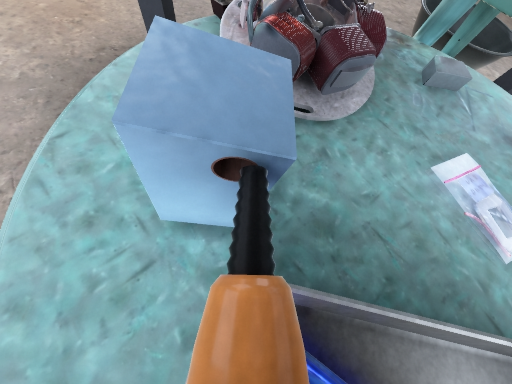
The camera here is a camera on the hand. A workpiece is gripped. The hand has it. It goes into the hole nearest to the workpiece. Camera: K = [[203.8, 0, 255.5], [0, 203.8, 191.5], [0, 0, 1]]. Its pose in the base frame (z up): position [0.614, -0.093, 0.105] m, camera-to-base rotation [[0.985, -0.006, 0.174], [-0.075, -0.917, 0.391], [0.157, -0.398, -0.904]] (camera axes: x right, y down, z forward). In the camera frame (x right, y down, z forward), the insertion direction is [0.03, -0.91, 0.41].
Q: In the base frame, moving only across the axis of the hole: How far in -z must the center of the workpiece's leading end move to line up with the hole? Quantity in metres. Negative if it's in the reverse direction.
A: 0.003
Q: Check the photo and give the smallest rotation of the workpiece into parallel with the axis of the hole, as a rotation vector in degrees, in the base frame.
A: [-1, 0, -1]
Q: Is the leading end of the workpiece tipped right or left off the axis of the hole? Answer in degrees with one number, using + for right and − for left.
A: -1
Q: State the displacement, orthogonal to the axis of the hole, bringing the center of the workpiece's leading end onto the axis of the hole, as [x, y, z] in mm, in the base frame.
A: [-4.2, 0.5, -2.9]
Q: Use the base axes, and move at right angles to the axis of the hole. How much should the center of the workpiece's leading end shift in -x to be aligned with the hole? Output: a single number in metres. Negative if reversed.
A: 0.004
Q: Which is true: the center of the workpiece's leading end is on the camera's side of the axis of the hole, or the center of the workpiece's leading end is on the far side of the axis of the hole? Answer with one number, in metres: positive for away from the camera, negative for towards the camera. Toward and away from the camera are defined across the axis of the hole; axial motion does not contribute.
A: -0.003
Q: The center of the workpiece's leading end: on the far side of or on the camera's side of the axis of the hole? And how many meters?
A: 0.003 m to the camera's side
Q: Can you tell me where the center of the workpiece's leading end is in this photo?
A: [253, 170]
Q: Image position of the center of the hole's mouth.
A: [236, 170]
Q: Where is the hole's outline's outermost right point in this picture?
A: [258, 172]
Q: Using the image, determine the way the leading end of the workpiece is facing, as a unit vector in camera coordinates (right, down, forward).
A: [0.02, -0.92, 0.39]
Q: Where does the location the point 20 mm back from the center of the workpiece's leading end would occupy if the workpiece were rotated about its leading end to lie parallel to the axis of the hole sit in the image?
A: [250, 256]
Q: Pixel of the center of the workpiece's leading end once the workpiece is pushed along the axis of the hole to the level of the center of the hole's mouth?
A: [254, 166]
